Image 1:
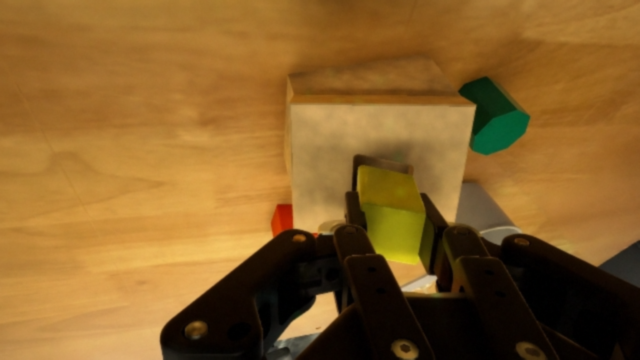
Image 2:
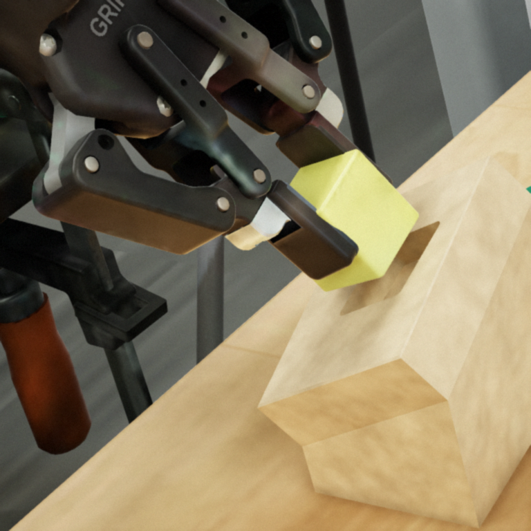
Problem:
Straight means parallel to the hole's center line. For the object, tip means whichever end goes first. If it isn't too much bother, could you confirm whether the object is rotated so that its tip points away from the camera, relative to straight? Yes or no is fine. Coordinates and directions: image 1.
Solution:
No
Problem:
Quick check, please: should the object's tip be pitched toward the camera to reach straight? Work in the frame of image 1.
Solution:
No
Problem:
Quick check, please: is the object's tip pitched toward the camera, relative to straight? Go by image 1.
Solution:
Yes
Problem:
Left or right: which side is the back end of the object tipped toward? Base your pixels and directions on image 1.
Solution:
Left
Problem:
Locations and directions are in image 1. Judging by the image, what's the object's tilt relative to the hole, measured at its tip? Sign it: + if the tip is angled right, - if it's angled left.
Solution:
2°
